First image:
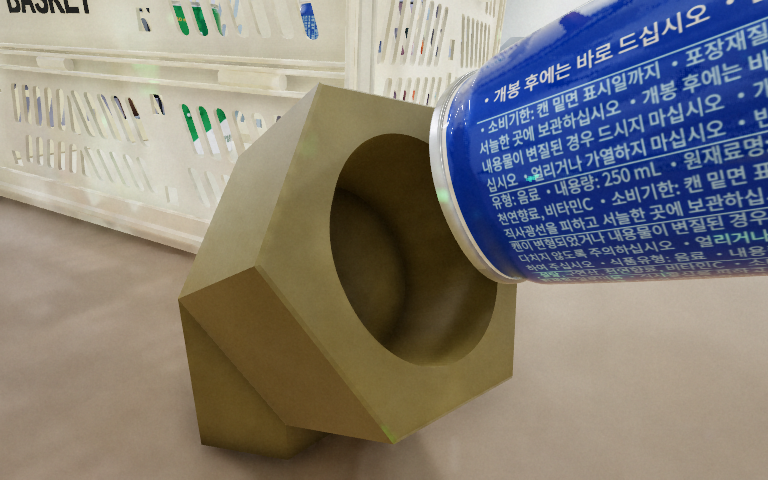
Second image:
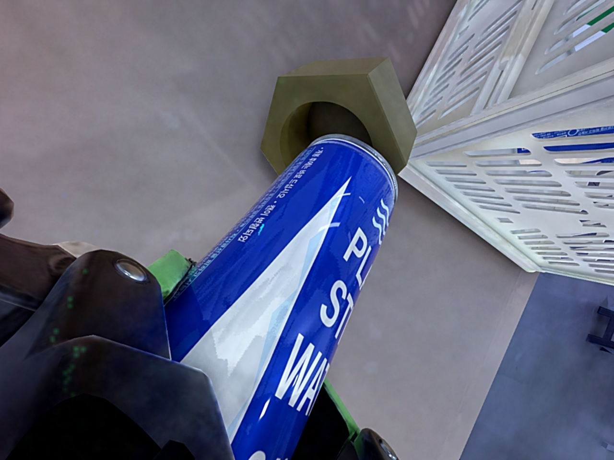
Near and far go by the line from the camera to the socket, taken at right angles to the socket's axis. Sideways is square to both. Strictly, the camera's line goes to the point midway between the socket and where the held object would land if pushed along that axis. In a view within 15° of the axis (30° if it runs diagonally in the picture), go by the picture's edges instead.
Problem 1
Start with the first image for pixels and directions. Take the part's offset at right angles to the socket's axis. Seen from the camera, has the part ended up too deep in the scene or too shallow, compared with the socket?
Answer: Too deep

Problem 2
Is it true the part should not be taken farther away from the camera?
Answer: Yes

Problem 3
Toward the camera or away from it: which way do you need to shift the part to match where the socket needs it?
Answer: Toward

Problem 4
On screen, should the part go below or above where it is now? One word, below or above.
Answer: below

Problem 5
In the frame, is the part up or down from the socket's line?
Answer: It's up from the line in the frame.

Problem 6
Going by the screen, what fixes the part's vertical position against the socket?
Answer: Bring it lower

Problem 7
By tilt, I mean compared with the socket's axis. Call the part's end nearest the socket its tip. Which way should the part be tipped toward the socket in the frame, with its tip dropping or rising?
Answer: dropping

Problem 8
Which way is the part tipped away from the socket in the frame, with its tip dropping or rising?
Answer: rising

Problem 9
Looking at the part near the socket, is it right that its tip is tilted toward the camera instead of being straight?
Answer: Yes

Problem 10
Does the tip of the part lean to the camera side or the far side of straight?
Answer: It leans to the camera side, by 2°.

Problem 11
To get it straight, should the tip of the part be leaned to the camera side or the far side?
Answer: Lean it 2° to the far side.
